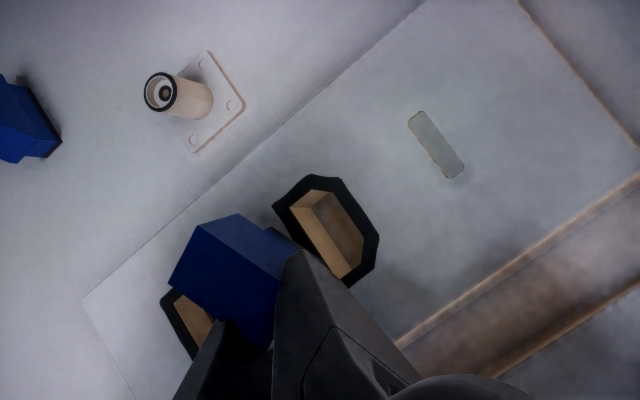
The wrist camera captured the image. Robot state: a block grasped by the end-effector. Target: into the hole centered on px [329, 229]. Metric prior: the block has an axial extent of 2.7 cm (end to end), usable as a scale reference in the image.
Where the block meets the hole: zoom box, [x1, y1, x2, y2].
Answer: [150, 120, 430, 400]
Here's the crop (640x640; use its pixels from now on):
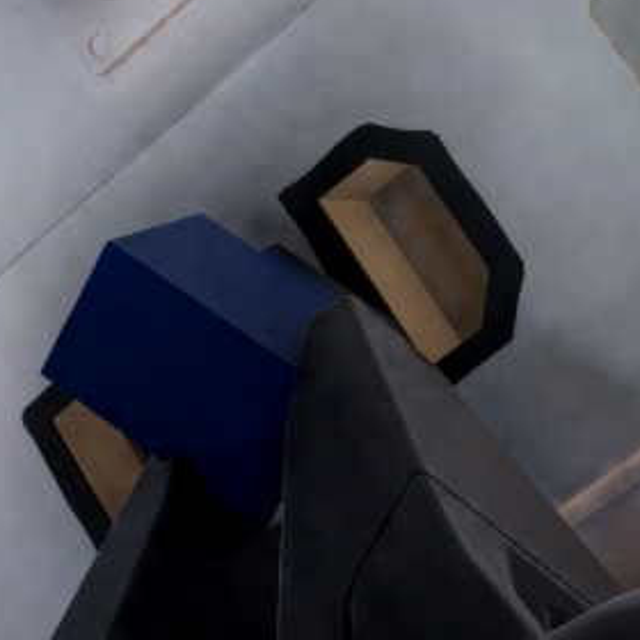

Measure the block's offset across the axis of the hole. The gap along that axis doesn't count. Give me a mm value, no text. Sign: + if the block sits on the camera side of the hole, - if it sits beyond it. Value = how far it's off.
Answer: -8

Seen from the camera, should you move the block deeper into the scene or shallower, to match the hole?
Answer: Shallower

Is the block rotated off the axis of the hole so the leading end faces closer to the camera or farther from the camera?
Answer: Farther

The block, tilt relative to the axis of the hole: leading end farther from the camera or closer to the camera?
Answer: Farther

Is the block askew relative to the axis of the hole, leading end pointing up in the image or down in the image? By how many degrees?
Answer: 7.1° up

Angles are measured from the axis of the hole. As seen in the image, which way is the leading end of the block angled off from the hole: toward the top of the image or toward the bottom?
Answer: top

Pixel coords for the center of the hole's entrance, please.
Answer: (411, 251)

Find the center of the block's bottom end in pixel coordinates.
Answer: (316, 319)

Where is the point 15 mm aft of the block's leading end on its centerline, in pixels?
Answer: (248, 354)

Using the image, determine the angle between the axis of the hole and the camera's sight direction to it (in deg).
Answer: 22.3

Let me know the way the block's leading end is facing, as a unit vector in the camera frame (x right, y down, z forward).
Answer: [0.32, -0.10, 0.94]

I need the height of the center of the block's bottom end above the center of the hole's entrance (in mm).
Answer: 4

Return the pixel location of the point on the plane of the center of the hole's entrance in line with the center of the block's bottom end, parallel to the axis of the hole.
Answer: (332, 317)

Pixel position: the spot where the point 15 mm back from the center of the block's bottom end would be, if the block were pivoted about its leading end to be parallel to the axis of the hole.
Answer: (234, 332)

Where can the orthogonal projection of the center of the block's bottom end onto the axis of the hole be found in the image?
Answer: (395, 252)

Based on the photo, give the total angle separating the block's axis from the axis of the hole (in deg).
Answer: 8.0
